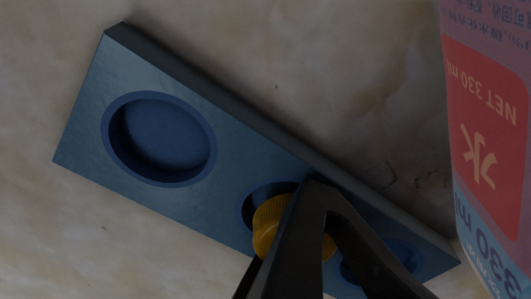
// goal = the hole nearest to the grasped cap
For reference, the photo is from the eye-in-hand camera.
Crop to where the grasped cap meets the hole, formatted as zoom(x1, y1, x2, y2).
zoom(220, 99, 420, 299)
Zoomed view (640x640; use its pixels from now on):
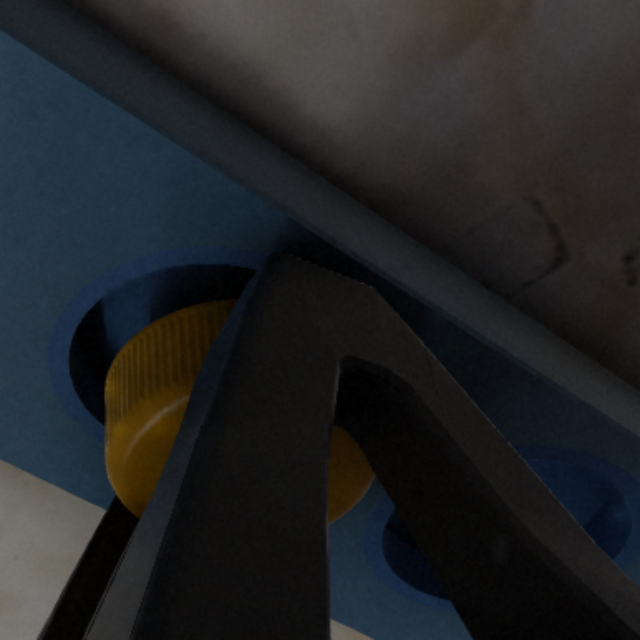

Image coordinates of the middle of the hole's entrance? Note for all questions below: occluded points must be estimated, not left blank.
(206, 369)

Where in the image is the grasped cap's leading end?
(235, 391)

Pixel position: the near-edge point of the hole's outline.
(201, 263)

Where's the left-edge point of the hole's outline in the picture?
(69, 372)

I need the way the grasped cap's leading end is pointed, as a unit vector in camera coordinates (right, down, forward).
[0.00, -0.59, 0.81]

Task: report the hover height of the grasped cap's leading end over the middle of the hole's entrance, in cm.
0.12 cm

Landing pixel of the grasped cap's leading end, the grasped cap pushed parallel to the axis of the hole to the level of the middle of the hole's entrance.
(235, 383)

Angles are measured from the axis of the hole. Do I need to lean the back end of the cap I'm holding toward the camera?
Yes.

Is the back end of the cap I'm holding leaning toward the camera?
No.

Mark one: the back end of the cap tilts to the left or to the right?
right

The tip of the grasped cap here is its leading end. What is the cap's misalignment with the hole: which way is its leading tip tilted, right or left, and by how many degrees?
Left, 2 degrees

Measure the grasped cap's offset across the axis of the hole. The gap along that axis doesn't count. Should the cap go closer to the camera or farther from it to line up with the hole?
Closer

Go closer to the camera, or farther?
Closer.
